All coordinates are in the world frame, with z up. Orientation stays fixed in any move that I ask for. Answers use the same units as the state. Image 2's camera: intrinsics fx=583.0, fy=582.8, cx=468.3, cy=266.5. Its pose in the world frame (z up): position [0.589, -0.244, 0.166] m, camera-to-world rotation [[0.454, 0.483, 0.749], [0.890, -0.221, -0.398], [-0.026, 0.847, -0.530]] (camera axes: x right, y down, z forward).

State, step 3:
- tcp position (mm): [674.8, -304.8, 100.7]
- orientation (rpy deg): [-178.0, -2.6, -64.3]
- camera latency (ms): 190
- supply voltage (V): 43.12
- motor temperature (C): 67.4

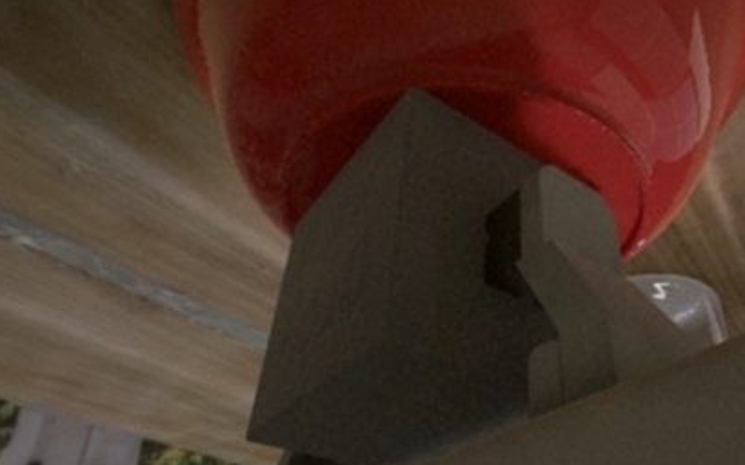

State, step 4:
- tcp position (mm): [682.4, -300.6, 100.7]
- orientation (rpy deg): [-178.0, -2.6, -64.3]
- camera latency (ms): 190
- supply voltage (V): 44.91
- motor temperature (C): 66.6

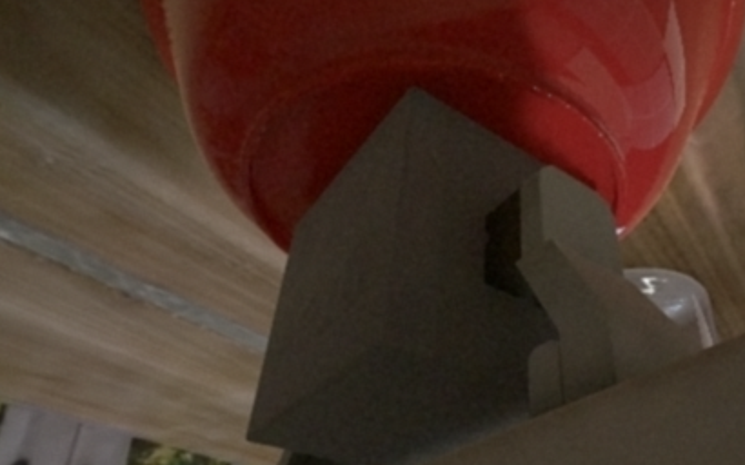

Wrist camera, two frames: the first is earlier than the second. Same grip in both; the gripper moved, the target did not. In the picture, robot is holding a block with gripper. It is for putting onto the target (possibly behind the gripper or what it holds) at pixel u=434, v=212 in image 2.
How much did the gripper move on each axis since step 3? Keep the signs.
[7.6, 4.2, 0.0]

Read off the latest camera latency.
190 ms

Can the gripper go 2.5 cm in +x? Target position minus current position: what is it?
[25.0, 0.0, 0.0]

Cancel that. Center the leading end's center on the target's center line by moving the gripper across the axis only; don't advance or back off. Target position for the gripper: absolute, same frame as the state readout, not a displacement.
[683.7, -304.7, 100.7]
